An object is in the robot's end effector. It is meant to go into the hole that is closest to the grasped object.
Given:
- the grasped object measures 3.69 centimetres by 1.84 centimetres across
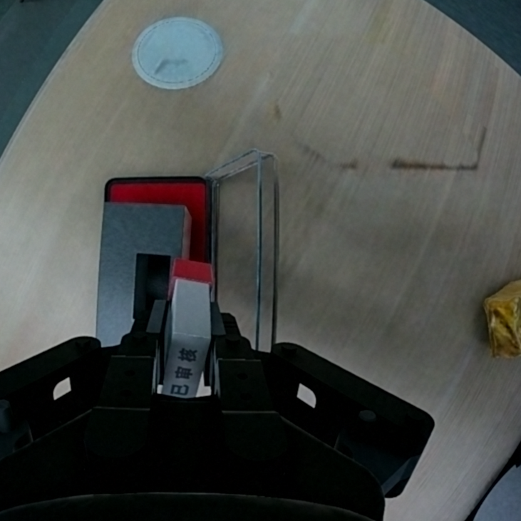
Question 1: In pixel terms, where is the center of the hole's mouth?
[151, 287]
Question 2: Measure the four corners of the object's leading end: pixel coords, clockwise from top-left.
[175, 257], [211, 264], [197, 325], [164, 320]
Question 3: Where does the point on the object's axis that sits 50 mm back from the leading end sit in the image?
[184, 350]
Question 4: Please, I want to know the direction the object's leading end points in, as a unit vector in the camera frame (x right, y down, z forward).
[0.01, -0.40, 0.91]
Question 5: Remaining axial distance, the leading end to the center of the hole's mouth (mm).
Can't tell exactly from nearly end-on: about 8 to 30 mm. A look from the side would help.
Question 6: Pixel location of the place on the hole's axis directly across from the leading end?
[146, 289]
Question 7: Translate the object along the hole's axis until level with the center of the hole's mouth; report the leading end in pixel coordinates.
[189, 291]
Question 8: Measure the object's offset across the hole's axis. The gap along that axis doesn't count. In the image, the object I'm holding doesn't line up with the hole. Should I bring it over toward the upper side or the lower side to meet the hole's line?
upper
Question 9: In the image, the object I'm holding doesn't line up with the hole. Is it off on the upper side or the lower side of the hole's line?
lower
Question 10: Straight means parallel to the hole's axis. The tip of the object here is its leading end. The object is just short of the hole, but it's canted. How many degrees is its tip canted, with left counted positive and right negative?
+3°
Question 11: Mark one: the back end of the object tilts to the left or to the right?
right
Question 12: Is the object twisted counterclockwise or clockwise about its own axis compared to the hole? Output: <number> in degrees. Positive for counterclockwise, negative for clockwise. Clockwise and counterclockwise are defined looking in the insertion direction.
-7
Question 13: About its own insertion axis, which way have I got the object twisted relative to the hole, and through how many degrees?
Clockwise, through 7 degrees.
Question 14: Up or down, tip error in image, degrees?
Up 22°
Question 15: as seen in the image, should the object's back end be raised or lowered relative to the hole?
it should be raised.
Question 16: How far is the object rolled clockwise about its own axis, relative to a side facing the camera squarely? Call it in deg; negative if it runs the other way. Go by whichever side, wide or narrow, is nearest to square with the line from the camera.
8
